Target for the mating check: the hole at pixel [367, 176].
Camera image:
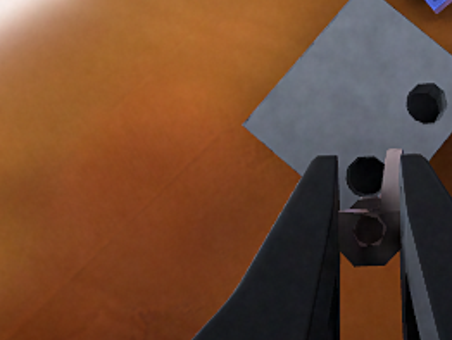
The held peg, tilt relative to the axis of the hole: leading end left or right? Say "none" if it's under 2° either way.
none

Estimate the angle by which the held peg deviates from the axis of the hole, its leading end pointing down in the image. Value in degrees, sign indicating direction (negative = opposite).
+2

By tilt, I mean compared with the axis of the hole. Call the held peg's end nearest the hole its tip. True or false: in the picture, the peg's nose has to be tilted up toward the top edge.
True

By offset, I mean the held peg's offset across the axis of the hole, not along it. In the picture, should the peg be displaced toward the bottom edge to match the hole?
No

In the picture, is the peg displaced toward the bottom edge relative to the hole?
Yes

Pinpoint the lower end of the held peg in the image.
[369, 214]

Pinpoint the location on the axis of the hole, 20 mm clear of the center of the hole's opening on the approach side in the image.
[365, 177]

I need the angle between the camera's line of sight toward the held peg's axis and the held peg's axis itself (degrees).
2°

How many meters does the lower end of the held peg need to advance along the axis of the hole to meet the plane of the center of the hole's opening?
Unclear when looking along the axis: roughly 0.000 to 0.012 m. A look from the side would help.

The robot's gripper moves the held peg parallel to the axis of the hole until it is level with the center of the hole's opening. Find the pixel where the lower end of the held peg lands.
[369, 213]
